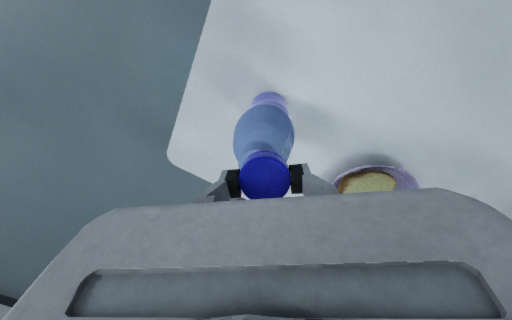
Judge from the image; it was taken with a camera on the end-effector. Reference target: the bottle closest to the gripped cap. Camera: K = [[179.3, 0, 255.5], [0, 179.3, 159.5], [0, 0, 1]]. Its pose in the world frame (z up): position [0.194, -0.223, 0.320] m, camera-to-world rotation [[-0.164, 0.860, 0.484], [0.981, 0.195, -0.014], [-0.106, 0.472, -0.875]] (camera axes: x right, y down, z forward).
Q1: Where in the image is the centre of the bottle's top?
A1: (257, 167)
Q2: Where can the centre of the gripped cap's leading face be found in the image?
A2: (264, 172)
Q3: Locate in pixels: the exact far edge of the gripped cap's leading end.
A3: (261, 193)
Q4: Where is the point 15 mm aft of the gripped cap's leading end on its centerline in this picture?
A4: (264, 179)
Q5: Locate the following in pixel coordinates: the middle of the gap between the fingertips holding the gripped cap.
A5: (264, 172)
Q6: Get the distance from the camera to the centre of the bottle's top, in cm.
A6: 15.6 cm
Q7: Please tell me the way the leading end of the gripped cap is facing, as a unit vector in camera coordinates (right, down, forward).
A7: [0.08, -0.30, 0.95]
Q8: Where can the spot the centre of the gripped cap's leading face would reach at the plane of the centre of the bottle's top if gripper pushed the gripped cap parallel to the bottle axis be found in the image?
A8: (265, 170)
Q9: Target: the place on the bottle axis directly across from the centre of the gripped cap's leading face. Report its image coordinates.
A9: (257, 170)
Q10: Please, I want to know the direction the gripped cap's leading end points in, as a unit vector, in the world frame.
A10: [0.18, 0.01, -0.98]
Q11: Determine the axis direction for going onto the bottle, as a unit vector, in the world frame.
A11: [0.00, 0.00, -1.00]
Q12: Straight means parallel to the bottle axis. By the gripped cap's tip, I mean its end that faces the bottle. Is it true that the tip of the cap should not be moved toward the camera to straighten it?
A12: No
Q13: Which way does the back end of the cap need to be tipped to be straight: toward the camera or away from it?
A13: The back end needs to be tipped away from the camera.
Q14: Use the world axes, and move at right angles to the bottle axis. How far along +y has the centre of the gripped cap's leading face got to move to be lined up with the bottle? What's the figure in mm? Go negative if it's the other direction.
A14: -7.0
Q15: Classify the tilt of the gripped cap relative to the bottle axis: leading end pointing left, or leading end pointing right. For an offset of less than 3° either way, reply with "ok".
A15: ok
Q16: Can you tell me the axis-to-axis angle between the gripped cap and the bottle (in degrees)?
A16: 11°
